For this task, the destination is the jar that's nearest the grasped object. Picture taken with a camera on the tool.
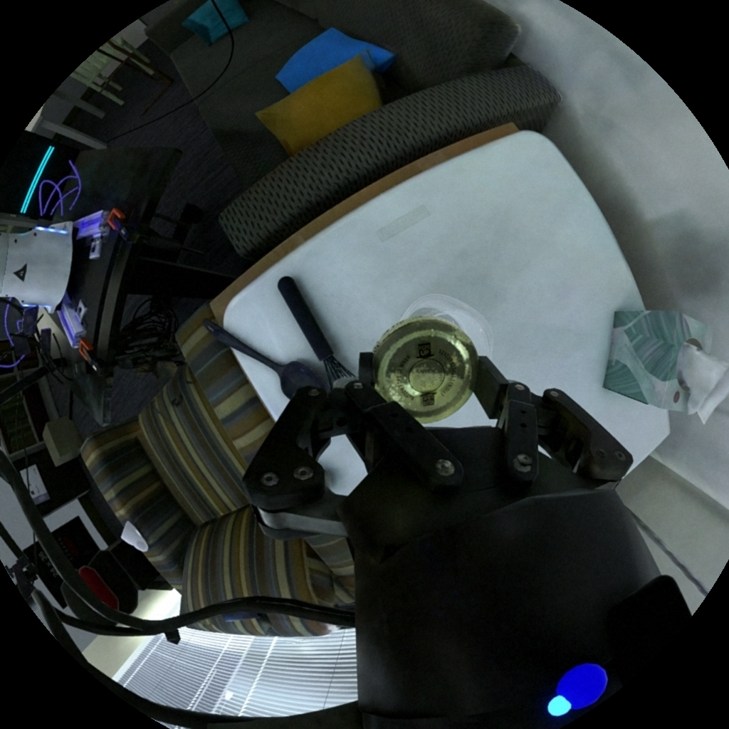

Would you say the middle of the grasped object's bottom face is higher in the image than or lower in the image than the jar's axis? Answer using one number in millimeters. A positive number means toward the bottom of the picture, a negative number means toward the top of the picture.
7.3
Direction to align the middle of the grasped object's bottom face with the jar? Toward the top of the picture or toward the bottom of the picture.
up
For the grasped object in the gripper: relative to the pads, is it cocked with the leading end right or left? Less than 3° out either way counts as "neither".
neither
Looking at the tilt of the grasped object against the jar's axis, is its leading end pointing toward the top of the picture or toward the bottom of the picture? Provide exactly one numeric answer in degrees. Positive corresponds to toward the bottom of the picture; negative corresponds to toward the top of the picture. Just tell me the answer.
-13.3
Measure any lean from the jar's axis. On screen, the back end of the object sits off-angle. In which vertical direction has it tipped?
Down
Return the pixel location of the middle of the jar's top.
(450, 354)
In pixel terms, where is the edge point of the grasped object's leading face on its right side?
(473, 367)
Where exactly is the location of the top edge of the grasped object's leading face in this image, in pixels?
(426, 315)
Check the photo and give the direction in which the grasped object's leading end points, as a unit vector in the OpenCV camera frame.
[-0.01, -0.37, 0.93]
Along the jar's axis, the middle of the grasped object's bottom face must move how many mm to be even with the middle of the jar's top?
Hard to tell when looking along the axis: about 3 to 23 mm. A look from the side would help.
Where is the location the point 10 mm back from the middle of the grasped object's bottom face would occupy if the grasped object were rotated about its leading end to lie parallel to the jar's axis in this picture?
(424, 371)
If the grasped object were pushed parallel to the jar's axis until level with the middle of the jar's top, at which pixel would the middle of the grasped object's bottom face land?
(420, 364)
